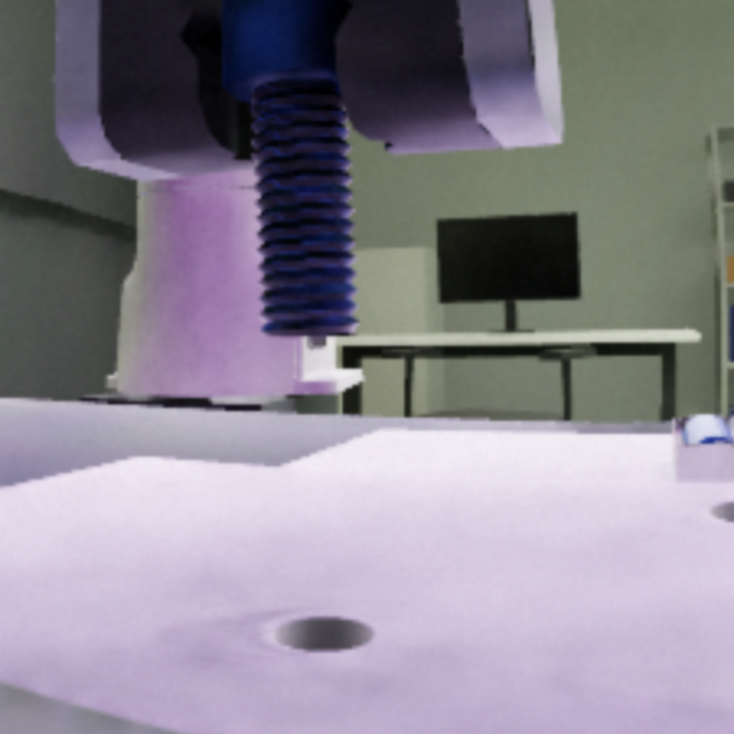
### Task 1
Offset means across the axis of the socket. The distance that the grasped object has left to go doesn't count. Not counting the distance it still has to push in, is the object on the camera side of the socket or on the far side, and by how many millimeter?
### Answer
On the camera side, 4 mm.

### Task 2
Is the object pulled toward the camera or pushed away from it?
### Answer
pulled

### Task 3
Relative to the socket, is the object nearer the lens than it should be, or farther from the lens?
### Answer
Nearer

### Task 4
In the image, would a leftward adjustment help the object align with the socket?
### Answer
No

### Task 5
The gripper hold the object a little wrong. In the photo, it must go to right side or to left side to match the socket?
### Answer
Right side
